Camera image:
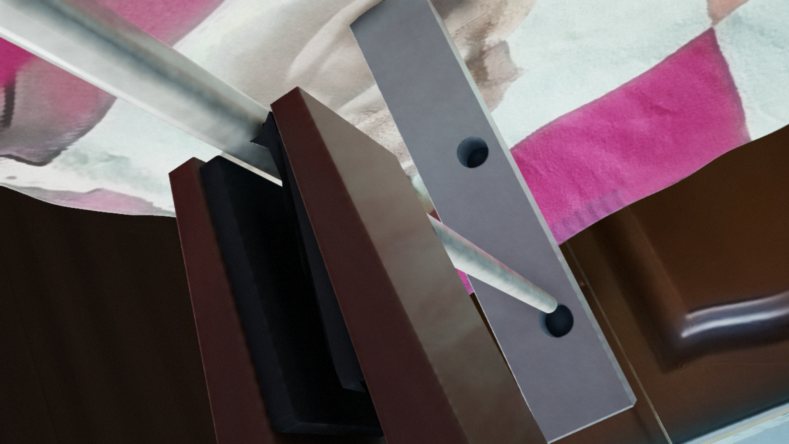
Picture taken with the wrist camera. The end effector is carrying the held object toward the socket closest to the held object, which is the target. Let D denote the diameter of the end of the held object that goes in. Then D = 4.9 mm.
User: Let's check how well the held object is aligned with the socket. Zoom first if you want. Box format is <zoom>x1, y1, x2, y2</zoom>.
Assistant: <zoom>510, 250, 620, 360</zoom>
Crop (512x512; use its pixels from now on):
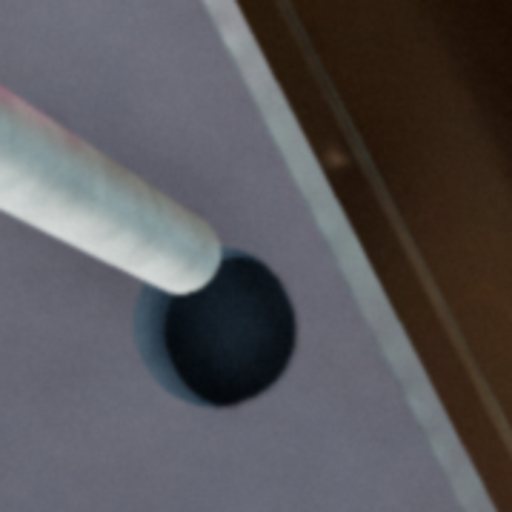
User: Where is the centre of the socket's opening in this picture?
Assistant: (214, 326)
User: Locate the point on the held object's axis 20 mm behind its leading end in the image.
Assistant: (79, 194)
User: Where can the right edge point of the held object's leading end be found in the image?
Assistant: (226, 254)
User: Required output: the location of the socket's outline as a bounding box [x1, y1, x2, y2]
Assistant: [133, 245, 295, 407]
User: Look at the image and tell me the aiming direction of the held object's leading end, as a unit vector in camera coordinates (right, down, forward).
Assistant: [0.45, 0.25, 0.85]
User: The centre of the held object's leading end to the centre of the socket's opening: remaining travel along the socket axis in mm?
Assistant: Can't tell exactly when looking along the axis: roughly 12 to 38 mm. A side view would help.
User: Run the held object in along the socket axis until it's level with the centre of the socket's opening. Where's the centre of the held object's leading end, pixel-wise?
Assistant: (248, 280)
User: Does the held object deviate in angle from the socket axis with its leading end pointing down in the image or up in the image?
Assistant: Down
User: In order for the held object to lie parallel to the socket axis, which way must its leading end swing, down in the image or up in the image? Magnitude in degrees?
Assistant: 6.8° up
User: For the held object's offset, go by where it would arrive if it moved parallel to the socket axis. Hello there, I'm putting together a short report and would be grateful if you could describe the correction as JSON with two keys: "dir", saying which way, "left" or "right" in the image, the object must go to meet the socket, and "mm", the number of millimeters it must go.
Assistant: {"dir": "left", "mm": 2.4}
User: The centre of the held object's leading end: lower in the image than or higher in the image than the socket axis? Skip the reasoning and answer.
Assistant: Higher
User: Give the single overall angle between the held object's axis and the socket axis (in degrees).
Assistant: 11.3
